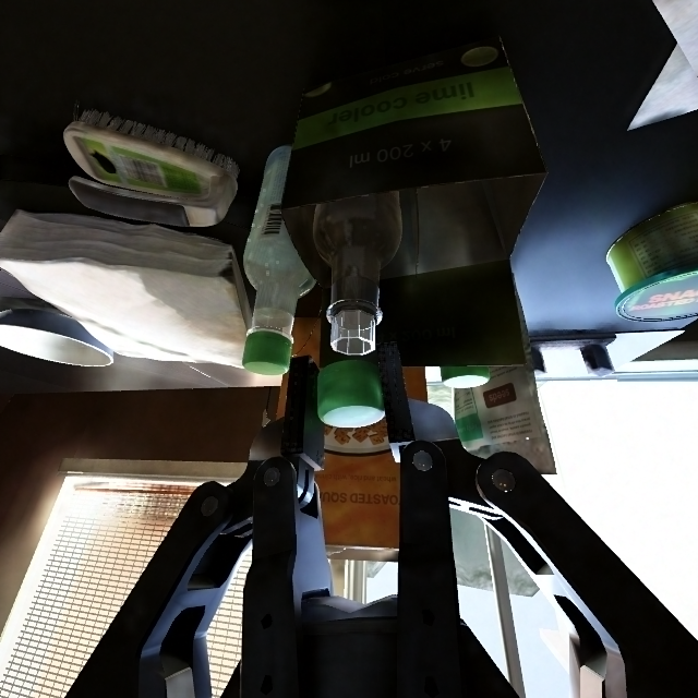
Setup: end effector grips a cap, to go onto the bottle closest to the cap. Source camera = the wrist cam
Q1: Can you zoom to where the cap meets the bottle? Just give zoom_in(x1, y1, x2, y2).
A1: zoom_in(250, 280, 420, 450)
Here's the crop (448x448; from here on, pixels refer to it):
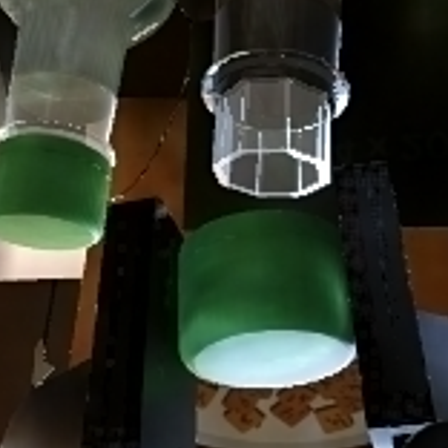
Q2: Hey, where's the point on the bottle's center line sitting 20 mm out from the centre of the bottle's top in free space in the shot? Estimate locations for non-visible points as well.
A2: (267, 287)
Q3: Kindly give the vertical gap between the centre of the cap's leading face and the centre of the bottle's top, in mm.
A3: 17.4
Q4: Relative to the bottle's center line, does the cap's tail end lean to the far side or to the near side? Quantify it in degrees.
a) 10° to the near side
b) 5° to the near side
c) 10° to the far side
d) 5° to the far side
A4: a
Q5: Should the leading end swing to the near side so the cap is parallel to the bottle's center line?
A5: yes
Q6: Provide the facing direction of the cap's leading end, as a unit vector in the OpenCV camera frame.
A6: [-0.05, -0.83, 0.56]
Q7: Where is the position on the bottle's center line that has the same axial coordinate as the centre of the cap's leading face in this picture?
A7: (268, 271)
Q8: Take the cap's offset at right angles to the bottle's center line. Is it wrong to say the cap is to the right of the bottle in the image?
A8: Yes
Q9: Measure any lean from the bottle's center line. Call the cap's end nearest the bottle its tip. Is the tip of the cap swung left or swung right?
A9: It's swung left.
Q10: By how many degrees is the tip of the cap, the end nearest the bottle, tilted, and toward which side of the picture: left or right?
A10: 5° to the left
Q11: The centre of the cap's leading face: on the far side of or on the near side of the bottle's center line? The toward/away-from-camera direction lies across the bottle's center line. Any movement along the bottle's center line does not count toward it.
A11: near side
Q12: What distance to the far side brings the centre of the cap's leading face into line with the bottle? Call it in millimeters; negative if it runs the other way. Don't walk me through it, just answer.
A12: 8.6
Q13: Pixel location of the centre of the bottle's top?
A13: (271, 174)
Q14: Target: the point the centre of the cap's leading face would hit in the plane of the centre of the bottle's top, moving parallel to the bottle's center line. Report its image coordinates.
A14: (267, 151)
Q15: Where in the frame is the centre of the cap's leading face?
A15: (264, 253)
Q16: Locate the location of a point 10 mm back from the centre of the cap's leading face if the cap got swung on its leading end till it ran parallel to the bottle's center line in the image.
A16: (261, 318)
